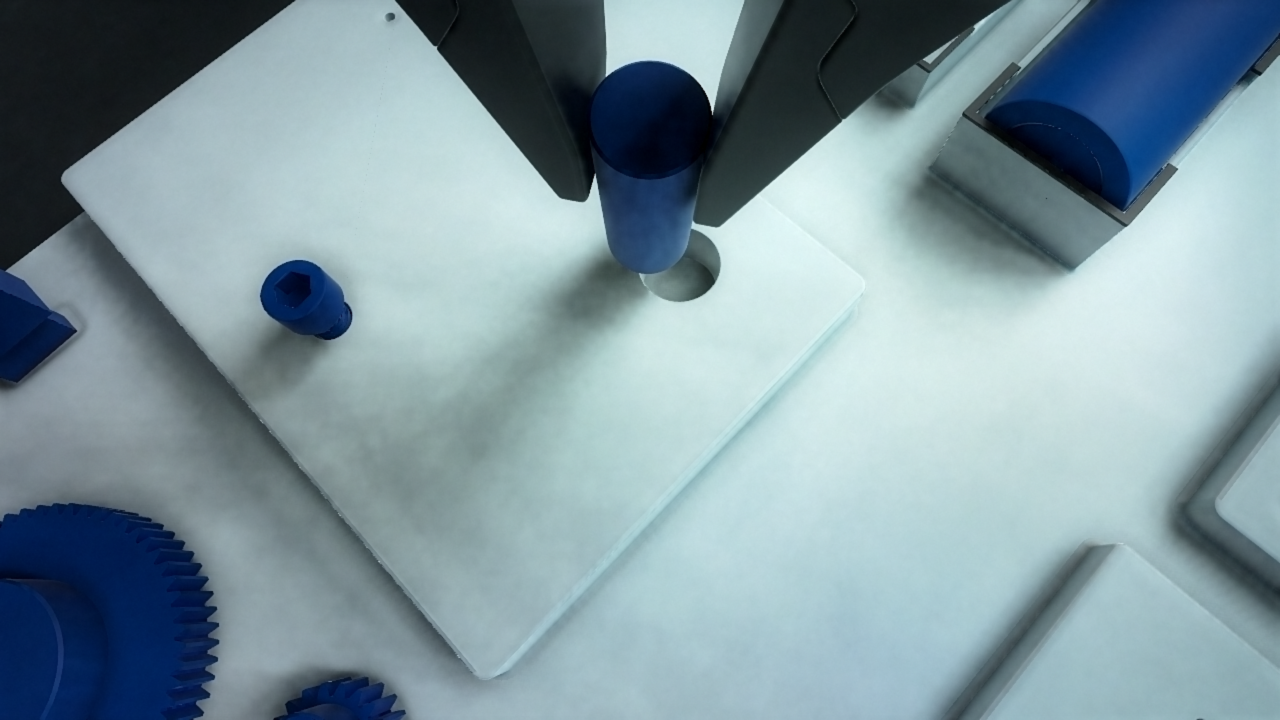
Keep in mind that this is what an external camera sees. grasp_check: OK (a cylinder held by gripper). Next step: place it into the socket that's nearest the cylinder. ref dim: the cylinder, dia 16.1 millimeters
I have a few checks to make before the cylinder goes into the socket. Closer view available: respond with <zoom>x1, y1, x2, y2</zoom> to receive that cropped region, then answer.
<zoom>380, 0, 870, 490</zoom>
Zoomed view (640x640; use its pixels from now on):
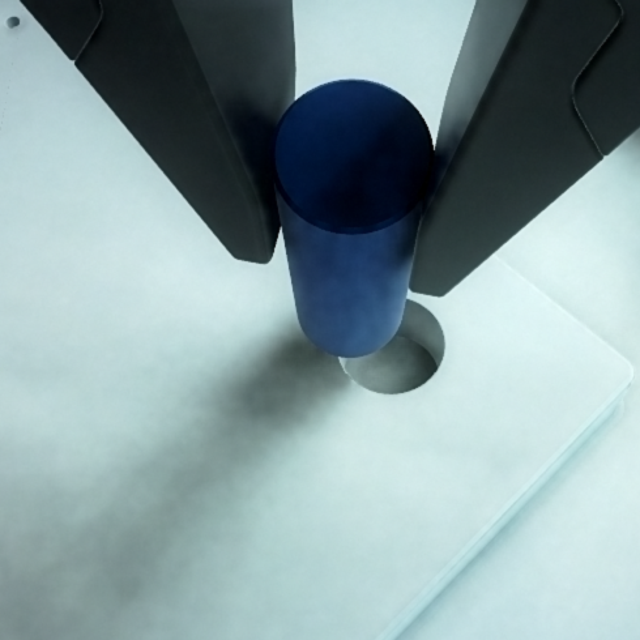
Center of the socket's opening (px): (390, 344)
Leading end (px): (349, 306)
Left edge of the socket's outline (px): (337, 347)
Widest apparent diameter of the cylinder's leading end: 107 px
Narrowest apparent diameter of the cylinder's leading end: 103 px
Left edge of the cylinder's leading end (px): (296, 308)
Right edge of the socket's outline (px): (444, 341)
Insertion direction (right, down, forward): [0.05, 0.32, 0.95]
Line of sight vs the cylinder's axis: 17°
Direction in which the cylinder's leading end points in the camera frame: [0.01, 0.13, 0.99]
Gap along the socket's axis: 8 mm
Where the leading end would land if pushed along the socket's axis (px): (352, 331)
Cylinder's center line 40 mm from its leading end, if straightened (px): (334, 129)

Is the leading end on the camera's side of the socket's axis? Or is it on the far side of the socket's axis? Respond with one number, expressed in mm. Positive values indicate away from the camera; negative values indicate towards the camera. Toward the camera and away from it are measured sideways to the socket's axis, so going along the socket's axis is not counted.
3

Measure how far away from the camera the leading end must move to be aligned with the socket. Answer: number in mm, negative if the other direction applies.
-3

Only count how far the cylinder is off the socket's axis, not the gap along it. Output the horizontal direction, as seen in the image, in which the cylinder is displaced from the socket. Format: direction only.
left

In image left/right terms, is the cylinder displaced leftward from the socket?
Yes

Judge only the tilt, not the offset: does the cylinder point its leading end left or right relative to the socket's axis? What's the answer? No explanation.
Left

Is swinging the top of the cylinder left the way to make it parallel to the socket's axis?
Yes

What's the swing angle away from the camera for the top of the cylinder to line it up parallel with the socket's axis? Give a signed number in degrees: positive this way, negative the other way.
11

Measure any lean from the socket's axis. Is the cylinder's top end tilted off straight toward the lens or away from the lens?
Toward the lens, 11 degrees.
